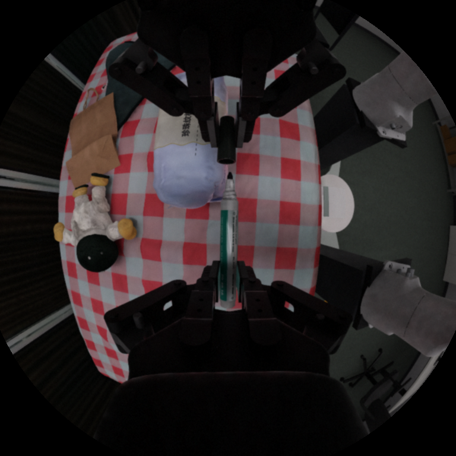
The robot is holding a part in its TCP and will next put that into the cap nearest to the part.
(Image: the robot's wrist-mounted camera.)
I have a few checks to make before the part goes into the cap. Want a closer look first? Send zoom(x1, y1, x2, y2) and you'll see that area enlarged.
zoom(160, 120, 260, 220)
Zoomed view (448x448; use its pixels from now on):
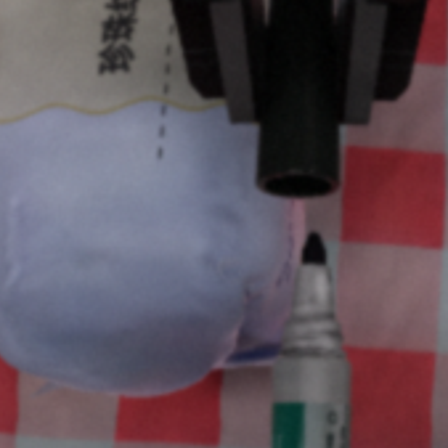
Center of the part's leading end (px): [314, 232]
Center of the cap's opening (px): [298, 186]
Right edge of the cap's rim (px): [331, 186]
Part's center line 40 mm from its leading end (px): [311, 427]
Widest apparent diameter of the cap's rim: 67 px
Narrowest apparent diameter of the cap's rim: 21 px
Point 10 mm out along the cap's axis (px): [297, 235]
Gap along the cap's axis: 6 mm
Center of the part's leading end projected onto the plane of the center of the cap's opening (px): [314, 204]
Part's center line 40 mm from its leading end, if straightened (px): [311, 427]

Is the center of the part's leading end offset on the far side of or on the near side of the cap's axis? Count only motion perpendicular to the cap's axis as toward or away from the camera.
Far side

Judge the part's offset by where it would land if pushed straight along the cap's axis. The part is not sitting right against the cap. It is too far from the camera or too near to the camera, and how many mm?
Too far from the camera, by 12 mm.

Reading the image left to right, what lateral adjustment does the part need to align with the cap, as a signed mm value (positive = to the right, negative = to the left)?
-3 mm

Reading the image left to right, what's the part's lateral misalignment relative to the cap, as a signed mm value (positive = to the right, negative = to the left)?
+3 mm
